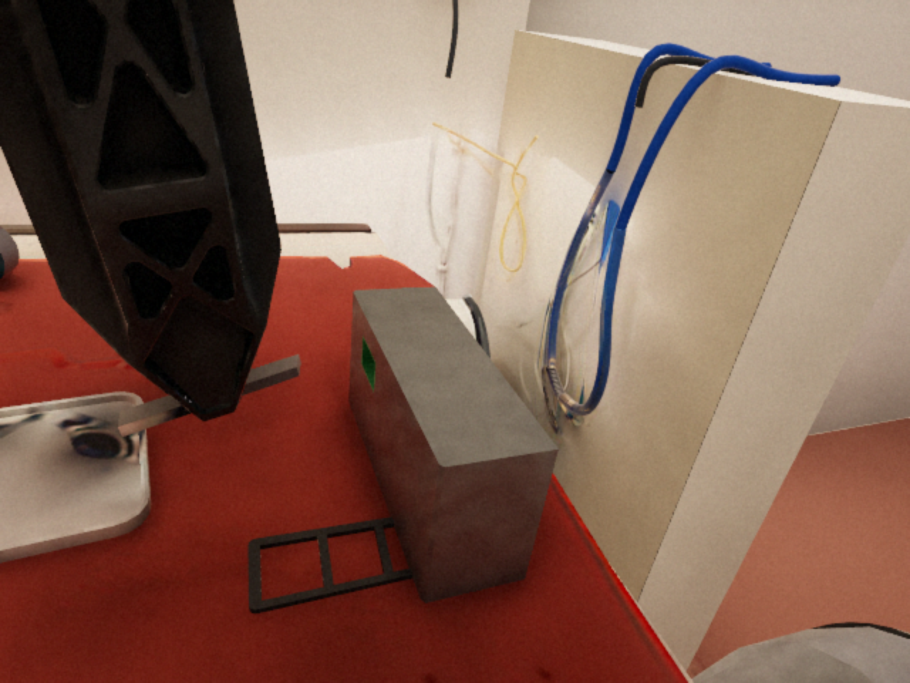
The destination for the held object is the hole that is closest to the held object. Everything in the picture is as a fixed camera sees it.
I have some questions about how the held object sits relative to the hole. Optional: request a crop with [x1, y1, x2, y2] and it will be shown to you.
[100, 190, 450, 540]
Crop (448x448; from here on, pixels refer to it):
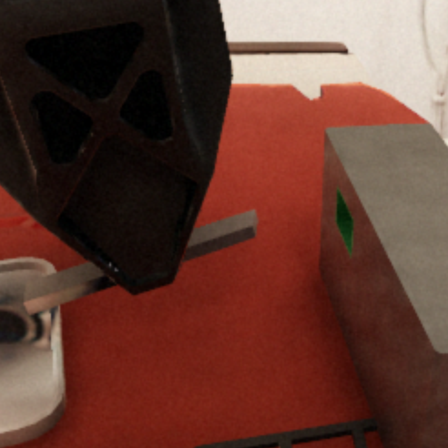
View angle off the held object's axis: 82°
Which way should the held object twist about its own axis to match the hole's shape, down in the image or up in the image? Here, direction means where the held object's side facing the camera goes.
Down
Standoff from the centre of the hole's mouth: 13 mm
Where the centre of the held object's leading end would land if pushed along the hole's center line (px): (349, 212)
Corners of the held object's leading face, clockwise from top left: (254, 209), (263, 220), (266, 232), (258, 220)
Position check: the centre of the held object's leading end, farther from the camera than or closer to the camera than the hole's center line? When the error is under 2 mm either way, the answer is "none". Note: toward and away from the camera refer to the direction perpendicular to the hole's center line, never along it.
Closer
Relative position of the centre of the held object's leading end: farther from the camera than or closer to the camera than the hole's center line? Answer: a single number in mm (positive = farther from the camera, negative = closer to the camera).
-4
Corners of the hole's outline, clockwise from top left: (337, 187), (353, 220), (350, 255), (336, 221)
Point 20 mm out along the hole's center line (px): (208, 233)
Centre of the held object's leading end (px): (260, 220)
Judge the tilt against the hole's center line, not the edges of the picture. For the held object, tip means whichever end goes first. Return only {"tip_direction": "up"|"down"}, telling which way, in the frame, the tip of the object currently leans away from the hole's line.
{"tip_direction": "up"}
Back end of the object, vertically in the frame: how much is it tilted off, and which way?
14°, down
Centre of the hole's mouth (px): (344, 221)
